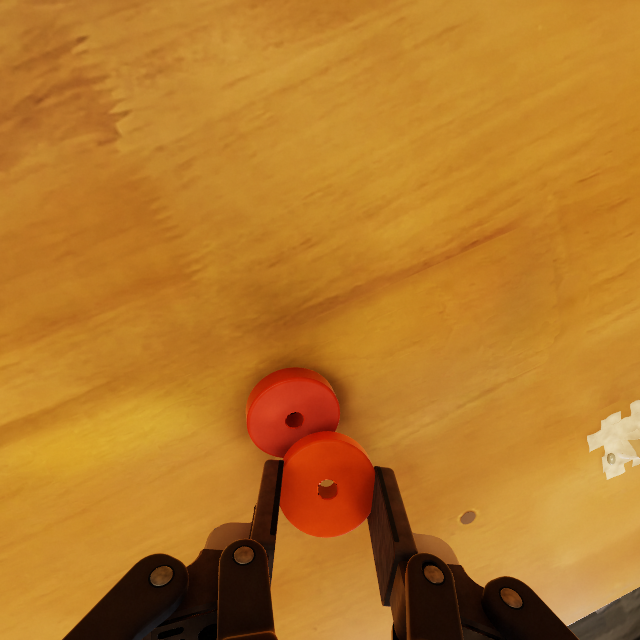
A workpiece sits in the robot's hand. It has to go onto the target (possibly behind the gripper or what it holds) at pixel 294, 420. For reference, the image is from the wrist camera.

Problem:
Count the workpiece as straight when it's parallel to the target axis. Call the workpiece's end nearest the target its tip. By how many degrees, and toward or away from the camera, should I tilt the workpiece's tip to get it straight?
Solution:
19.4 degrees, toward the camera.

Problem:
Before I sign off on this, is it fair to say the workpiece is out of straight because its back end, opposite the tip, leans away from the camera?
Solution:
No

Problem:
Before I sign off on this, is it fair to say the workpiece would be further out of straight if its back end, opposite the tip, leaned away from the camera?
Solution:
No

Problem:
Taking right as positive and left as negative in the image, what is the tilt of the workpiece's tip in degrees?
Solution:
4.9°

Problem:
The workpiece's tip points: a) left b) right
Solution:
b

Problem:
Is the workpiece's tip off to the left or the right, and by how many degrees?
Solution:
The right, 4.9°

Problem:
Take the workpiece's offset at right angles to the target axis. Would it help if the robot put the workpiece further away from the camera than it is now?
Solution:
No

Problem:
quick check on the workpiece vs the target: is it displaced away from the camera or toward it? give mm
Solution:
away from the camera, 22.0 mm

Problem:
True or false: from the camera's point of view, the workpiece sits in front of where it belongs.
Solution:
False

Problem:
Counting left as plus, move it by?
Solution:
5.4 mm

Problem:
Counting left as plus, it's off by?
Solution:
-5.4 mm
